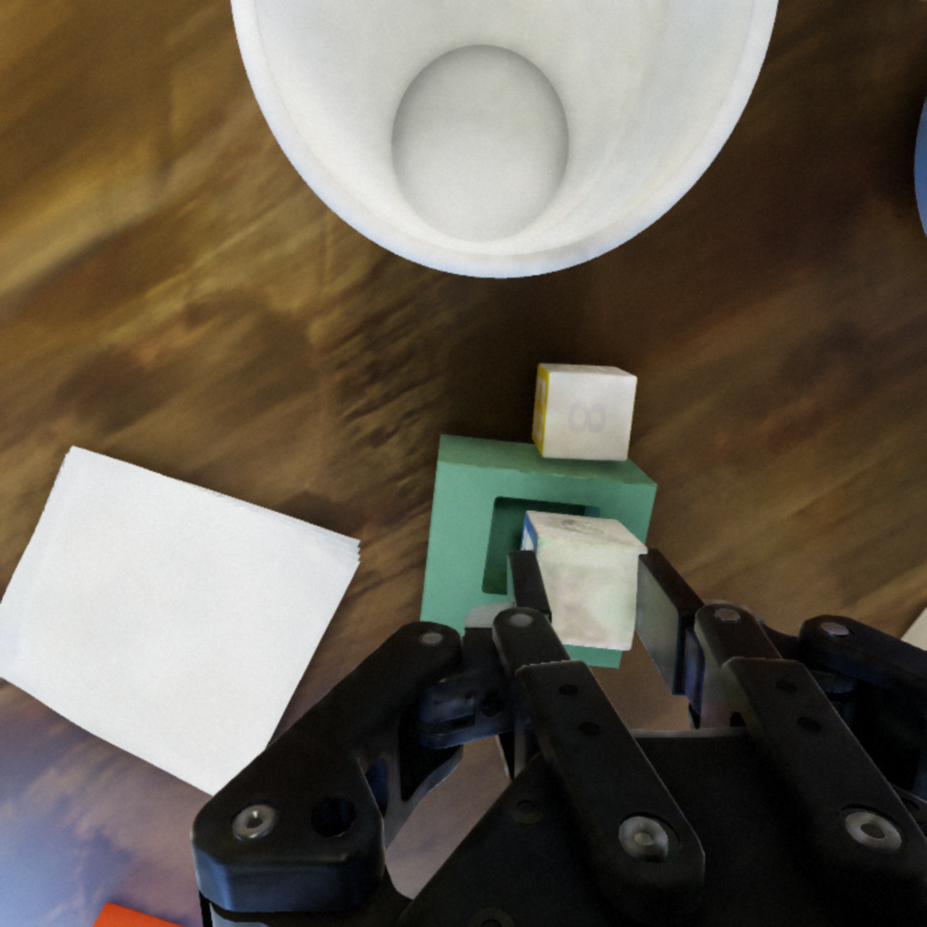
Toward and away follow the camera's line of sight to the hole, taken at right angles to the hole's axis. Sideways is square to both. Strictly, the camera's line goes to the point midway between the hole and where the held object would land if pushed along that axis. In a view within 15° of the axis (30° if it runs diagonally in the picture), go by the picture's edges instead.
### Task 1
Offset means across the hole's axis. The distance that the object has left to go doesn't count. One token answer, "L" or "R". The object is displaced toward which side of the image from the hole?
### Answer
R
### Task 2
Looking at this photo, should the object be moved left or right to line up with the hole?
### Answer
It should be moved left.
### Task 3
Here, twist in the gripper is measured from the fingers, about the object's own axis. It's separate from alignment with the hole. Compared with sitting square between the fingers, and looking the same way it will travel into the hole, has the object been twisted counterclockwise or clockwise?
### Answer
clockwise
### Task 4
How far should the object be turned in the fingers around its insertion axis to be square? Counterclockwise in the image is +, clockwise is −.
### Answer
7°
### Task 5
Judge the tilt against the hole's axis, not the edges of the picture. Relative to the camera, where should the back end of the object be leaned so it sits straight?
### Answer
Away from the camera
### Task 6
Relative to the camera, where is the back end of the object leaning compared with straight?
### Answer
Toward the camera
